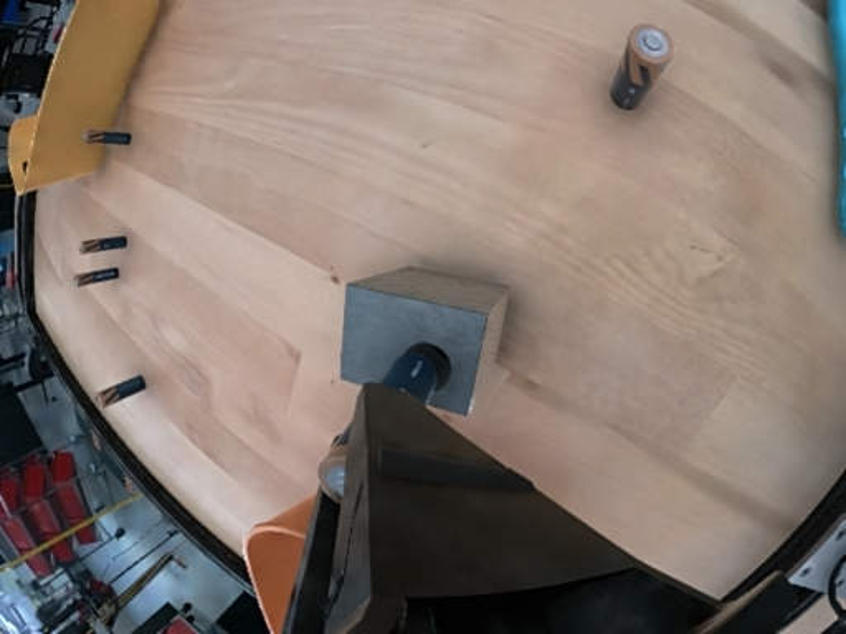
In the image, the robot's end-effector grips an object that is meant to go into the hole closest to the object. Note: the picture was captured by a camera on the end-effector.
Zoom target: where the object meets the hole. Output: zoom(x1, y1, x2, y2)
zoom(300, 300, 470, 470)
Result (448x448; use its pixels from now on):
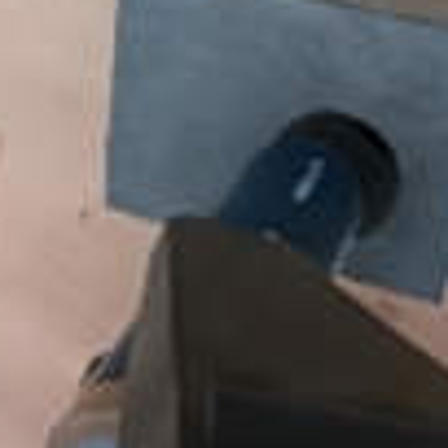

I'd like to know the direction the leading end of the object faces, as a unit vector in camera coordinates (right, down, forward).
[0.23, -0.30, 0.93]

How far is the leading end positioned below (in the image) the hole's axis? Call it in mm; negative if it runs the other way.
+1.1

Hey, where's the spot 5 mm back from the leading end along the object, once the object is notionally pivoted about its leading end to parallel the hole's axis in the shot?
(285, 211)

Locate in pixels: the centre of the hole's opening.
(332, 177)

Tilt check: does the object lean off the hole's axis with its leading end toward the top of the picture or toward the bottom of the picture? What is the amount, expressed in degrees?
4.4° up

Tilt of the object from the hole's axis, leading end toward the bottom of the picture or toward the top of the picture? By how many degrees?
4.4° up

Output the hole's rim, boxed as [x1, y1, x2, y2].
[267, 110, 401, 242]

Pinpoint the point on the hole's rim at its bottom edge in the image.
(332, 241)

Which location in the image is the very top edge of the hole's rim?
(333, 110)

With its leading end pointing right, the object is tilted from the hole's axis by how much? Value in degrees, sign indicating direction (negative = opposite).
-6.0

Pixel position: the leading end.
(301, 195)

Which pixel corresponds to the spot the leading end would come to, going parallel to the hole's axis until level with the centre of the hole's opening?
(312, 184)

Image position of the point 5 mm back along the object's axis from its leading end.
(290, 215)

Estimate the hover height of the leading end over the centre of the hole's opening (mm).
3.6
